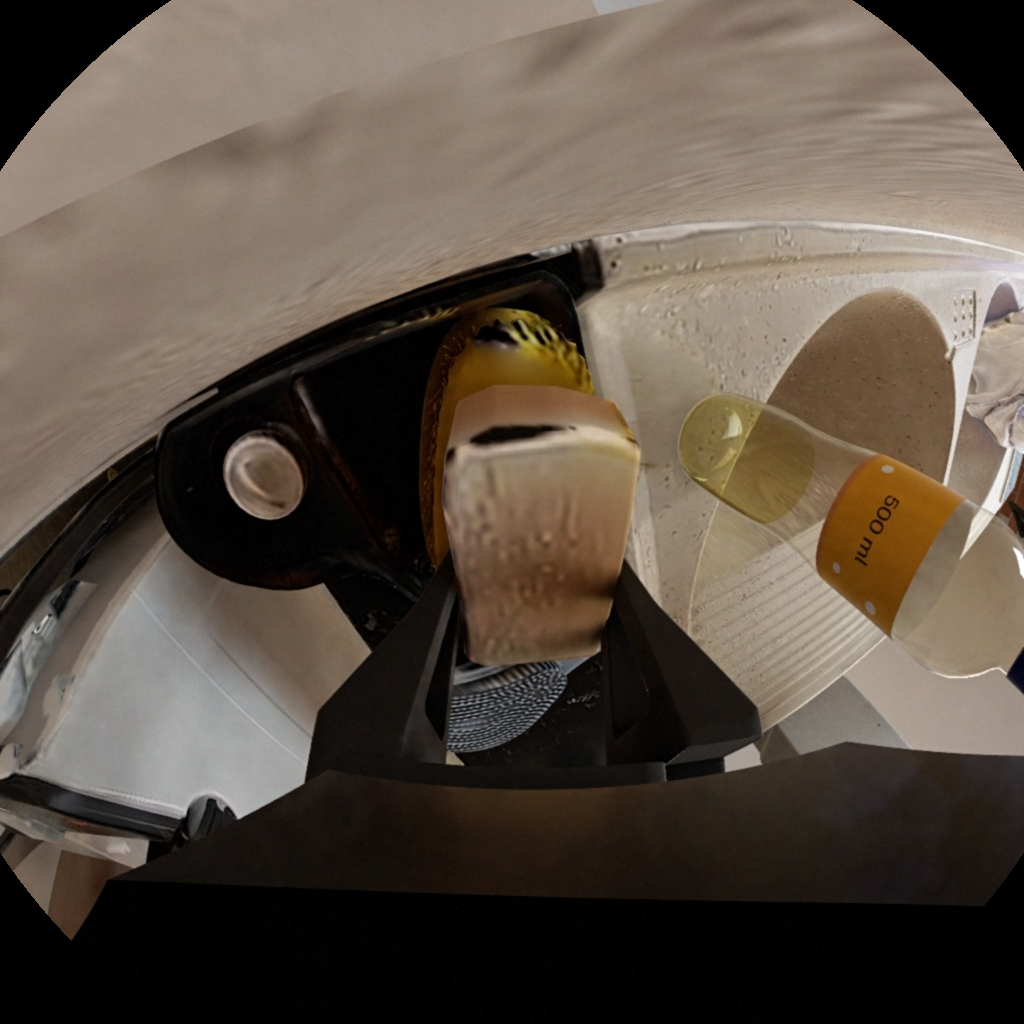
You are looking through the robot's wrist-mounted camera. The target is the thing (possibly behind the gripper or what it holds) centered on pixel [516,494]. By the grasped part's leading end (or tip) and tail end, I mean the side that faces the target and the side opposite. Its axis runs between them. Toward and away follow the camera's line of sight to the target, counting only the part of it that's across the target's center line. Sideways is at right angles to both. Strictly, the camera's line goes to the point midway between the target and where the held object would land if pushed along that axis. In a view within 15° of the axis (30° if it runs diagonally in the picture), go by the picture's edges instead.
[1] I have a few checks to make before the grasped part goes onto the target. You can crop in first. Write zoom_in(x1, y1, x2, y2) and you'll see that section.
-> zoom_in(320, 230, 820, 730)
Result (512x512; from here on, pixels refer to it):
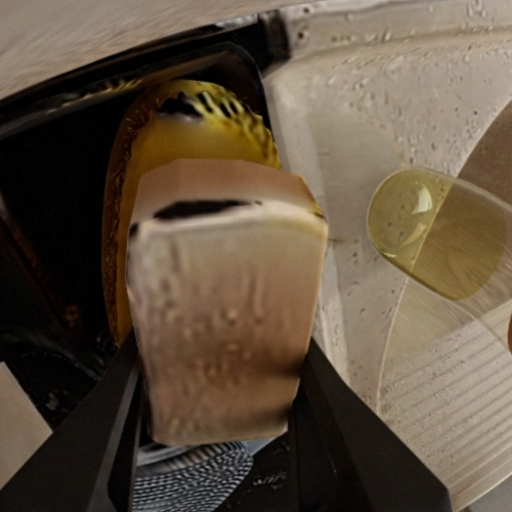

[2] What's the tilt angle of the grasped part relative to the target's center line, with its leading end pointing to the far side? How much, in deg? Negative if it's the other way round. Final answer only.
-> -3

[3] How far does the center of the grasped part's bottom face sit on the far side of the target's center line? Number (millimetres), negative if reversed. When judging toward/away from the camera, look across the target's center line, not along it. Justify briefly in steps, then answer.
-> Leading end at (217, 290), target at (201, 271)
Gap along the axis ≈ 16.8 mm
Pushed straight on, it lands at (203, 268)
Its miss has a component of 0.5 px to the near side
Scale that way ≈ 2.52 px/mm
Offset = 0.5 / 2.52 = 0.2 mm
Final answer: -0.2

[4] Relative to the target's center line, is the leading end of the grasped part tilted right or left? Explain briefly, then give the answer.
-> Leading end at (217, 290)
30 mm back along its center line: (219, 361)
If it were straight, that would be at (249, 342)
The difference has a component of 35.7 px left
At about 3.83 px/mm, that's 35.7 / 3.83 = 9.3 mm
Its tail end leans asin(9.3 / 30) = 18° that way, so its leading end points right
Final answer: right

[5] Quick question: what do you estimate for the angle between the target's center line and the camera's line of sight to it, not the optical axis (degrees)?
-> 28

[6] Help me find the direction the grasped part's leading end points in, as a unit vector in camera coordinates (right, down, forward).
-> [0.02, -0.62, 0.78]

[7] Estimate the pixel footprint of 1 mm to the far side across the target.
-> 2.5
